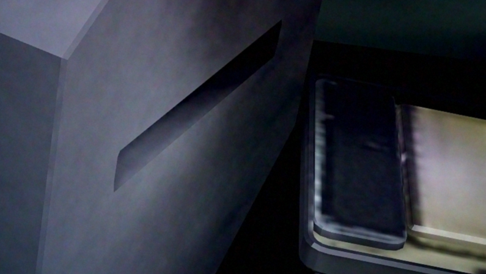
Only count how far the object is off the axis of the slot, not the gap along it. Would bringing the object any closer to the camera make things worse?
No
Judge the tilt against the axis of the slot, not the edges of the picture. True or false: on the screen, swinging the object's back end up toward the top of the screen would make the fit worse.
True
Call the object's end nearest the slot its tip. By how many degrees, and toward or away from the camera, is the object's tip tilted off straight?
22 degrees, toward the camera.
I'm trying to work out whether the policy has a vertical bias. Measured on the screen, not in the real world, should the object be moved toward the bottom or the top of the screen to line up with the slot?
Top
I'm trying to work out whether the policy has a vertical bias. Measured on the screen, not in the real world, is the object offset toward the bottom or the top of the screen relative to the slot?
Bottom
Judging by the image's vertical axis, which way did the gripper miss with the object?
Down
